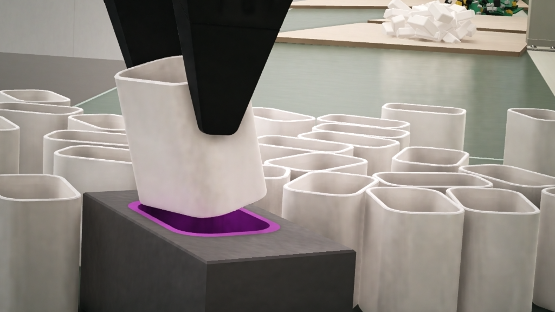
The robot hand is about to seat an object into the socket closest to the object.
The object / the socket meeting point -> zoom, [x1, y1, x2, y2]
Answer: [30, 10, 300, 280]
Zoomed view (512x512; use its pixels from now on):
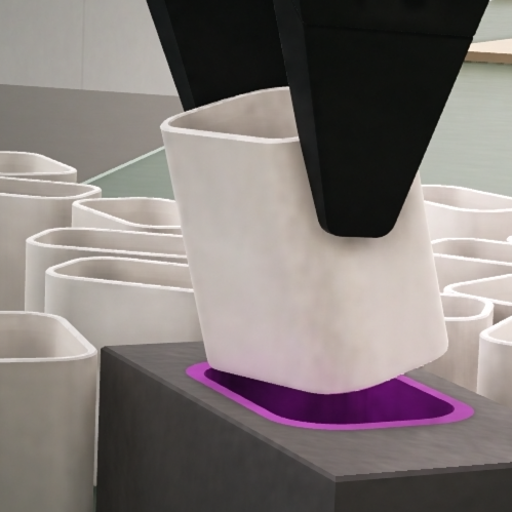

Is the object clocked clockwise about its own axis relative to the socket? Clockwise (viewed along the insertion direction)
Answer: No

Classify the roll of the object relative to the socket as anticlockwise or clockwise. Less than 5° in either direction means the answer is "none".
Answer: Anticlockwise

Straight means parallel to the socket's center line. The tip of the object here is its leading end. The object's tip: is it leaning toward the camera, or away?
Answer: away

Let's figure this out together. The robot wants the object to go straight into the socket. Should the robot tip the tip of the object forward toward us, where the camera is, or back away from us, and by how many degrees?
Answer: Forward toward us, 6 degrees.

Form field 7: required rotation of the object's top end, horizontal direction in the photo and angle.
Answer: Right, 13°

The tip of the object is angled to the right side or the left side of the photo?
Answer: It is angled to the right side.

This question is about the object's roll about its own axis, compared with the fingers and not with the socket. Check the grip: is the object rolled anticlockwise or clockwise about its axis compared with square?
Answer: Anticlockwise

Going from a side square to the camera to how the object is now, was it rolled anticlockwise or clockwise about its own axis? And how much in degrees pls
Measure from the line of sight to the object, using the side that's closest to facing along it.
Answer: Anticlockwise, 35°
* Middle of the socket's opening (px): (326, 390)
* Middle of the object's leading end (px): (327, 356)
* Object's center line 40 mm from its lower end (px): (283, 124)
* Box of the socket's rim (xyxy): [204, 359, 454, 424]
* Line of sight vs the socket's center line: 77°
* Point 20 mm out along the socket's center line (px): (332, 271)
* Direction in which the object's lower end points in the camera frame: [0.16, 0.95, 0.28]
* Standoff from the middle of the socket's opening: 5.7 mm
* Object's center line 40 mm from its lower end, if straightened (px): (337, 116)
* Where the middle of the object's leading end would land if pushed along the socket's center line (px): (325, 390)
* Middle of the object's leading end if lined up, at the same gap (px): (328, 356)
